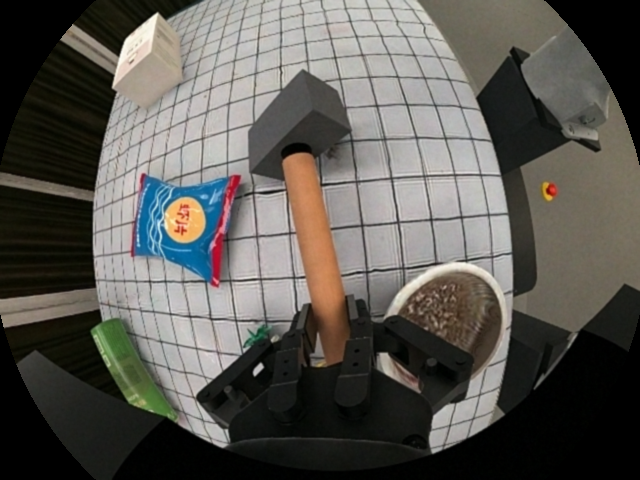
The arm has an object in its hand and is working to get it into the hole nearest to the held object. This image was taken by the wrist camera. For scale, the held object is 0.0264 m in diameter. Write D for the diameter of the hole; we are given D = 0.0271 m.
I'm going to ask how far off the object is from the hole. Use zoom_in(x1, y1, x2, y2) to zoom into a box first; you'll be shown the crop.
zoom_in(210, 100, 380, 270)
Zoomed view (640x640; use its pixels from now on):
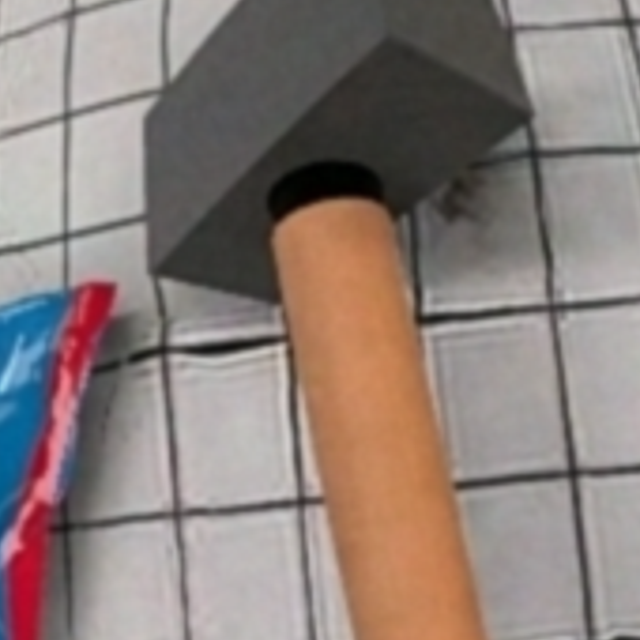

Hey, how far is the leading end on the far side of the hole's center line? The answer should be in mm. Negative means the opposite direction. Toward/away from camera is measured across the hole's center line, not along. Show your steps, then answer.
Leading end at (330,226), hole at (325,197)
Gap along the axis ≈ 9.9 mm
Pushed straight in, it lands at (324,192)
Its miss has a component of 5.7 px closer to the camera
Scale that way ≈ 2.61 px/mm
Offset = 5.7 / 2.61 = 2.2 mm
Answer: -2.2

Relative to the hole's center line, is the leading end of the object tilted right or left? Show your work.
Leading end at (330,226)
50 mm back along its center line: (377,441)
If it were straight, that would be at (365,433)
The difference has a component of 10.3 px right
At about 4.98 px/mm, that's 10.3 / 4.98 = 2.1 mm
Its back end leans asin(2.1 / 50) = 2° that way, so its leading end points left
Answer: Left

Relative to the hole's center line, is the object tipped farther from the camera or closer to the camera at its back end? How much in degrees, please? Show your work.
If it were straight, the object would be seen about 55° from end-on
It's seen about 63° from end-on
Its back end leans 63 - 55 = 8° farther from the camera, so its leading end points closer to the camera
Answer: Farther, 8°
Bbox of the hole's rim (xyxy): [265, 160, 383, 232]
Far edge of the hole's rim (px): (330,230)
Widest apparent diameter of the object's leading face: 120 px
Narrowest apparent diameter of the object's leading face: 53 px
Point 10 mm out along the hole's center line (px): (330,232)
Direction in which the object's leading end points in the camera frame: [-0.22, -0.97, 0.10]
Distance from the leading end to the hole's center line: 2.2 mm
